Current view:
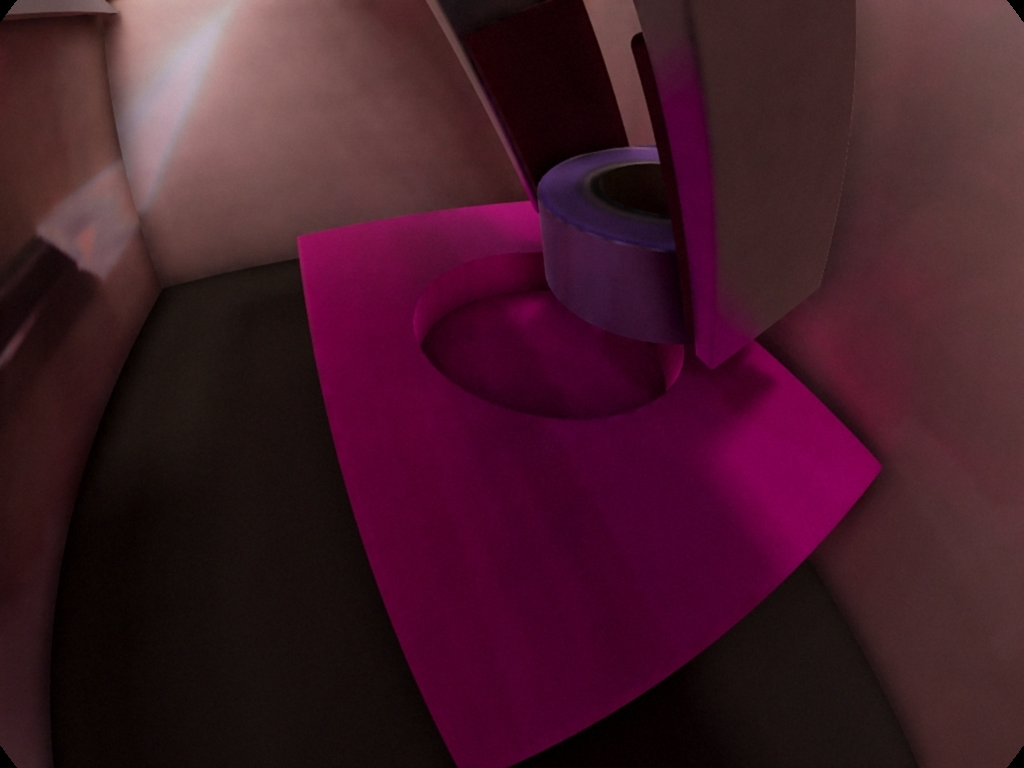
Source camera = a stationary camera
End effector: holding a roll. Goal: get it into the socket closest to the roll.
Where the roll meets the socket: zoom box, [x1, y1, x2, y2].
[280, 30, 880, 630]
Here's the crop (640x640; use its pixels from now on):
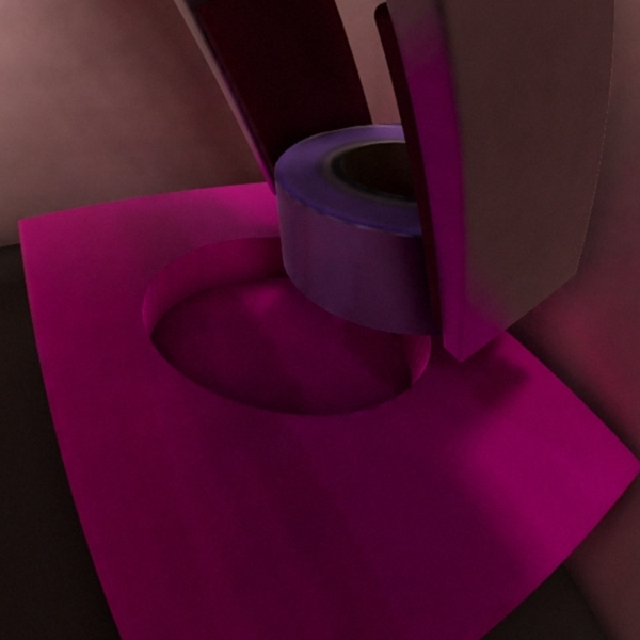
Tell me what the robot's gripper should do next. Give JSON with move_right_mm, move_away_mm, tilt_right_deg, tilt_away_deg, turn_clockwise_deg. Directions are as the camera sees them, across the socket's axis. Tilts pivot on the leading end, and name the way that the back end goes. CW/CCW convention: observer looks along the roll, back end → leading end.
{"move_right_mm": -16.7, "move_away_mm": -15.0, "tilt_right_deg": 10, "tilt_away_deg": 8, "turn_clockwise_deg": 0}
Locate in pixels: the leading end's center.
(403, 247)
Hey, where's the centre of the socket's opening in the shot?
(292, 299)
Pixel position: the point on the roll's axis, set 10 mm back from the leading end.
(407, 199)
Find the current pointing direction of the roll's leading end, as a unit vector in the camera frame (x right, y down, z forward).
[0.13, 0.65, 0.75]
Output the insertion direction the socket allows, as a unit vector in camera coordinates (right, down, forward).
[-0.08, 0.72, 0.69]
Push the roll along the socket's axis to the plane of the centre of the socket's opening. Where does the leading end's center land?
(393, 282)
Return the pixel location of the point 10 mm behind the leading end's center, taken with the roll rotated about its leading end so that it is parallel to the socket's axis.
(417, 198)
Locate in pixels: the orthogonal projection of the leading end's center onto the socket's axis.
(299, 259)
